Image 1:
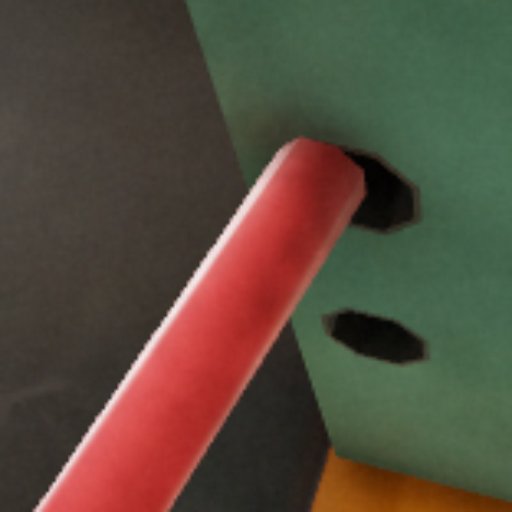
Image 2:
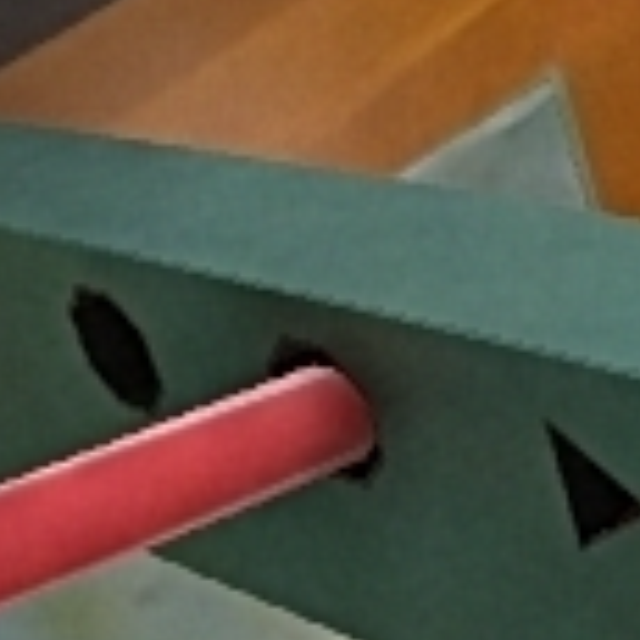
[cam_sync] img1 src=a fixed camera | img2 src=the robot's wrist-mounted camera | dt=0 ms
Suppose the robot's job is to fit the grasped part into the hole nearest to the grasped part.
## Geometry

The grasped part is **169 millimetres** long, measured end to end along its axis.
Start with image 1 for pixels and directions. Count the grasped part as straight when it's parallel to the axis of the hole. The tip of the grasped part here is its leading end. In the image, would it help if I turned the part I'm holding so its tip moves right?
No

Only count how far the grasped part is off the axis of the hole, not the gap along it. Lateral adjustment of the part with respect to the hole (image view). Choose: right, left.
Right

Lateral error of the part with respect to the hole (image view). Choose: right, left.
Left

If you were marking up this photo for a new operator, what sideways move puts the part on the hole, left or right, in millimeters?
Right, 3.1 mm

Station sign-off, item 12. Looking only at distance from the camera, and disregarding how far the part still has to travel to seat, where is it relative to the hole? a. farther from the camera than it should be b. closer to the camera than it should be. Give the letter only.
b

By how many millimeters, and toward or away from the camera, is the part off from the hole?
4.1 mm toward the camera.

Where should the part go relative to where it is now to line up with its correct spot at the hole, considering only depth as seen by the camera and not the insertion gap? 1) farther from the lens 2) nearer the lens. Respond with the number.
1
